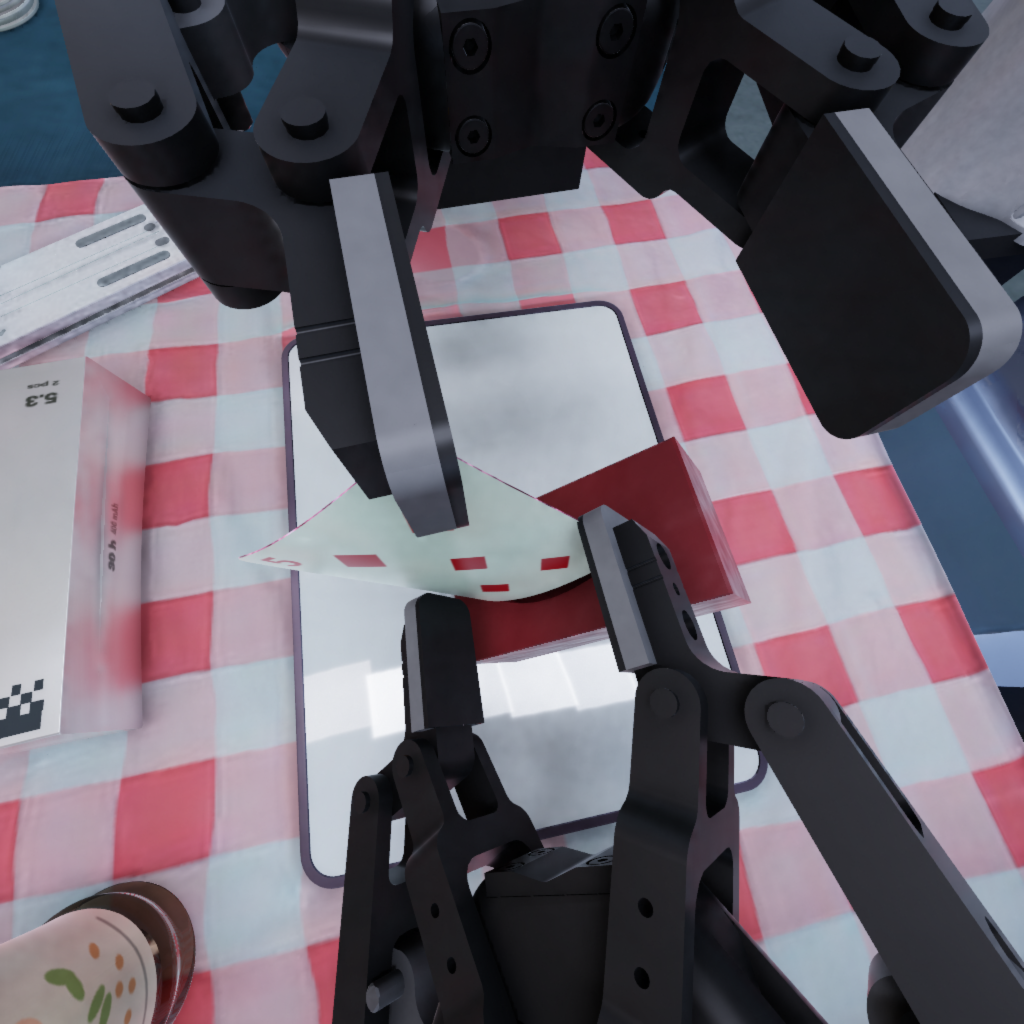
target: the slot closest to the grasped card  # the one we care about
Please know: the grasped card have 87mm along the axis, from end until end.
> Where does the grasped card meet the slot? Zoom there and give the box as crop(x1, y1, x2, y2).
crop(160, 260, 780, 880)
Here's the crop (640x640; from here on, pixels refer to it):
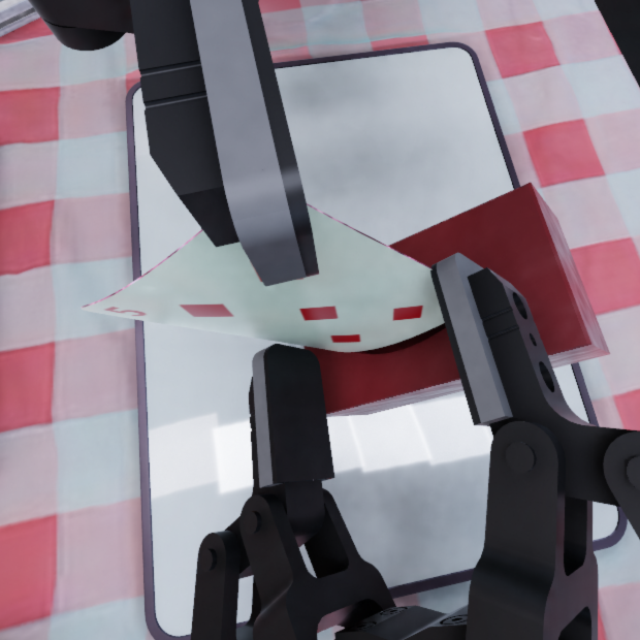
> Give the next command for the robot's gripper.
Tilt the grasped card's tail end 3.1° closer to the camera, pivoting on its leading end. Shift the grasped card 3.1 mm farther from the camera. Then guide it straight in.
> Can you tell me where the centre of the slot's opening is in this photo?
(412, 331)
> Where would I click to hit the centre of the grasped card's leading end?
(410, 332)
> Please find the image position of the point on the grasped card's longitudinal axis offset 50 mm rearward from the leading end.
(300, 302)
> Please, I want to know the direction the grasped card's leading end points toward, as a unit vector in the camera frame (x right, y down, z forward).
[0.59, 0.26, 0.76]
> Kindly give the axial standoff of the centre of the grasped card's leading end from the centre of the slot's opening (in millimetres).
6.8 mm
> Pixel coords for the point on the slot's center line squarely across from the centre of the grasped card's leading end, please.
(402, 329)
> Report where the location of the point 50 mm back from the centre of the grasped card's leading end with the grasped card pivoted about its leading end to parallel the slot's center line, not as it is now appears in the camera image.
(306, 309)
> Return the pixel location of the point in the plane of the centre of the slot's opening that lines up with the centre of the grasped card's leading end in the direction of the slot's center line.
(420, 335)
